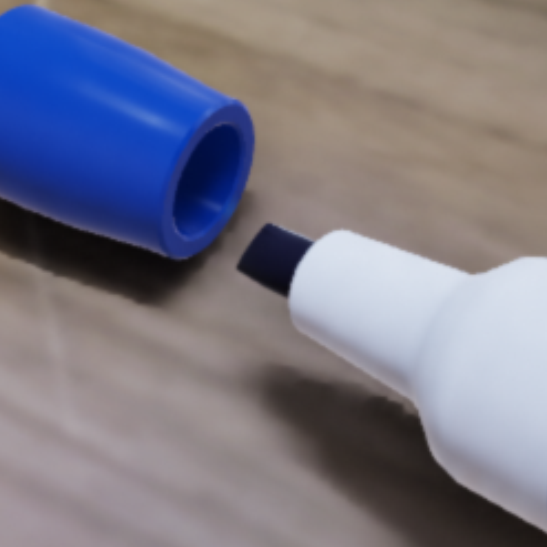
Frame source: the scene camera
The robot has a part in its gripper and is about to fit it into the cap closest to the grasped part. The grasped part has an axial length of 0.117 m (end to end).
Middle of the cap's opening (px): (209,181)
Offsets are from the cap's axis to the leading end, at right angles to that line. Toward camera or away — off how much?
8.6 mm toward the camera.
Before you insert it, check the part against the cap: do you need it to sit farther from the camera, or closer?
Farther
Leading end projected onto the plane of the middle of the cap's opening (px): (147,211)
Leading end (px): (239,251)
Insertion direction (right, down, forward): [-0.83, -0.34, 0.44]
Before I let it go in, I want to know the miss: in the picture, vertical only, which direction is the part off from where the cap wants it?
Down
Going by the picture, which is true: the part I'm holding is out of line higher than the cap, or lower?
lower
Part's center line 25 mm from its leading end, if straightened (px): (512,372)
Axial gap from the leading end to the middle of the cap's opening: 0.94 cm
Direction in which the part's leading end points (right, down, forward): [-0.74, -0.32, 0.60]
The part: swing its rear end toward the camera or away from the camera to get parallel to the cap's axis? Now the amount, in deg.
Away, 10.7°
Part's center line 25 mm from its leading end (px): (488,372)
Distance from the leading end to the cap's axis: 0.97 cm
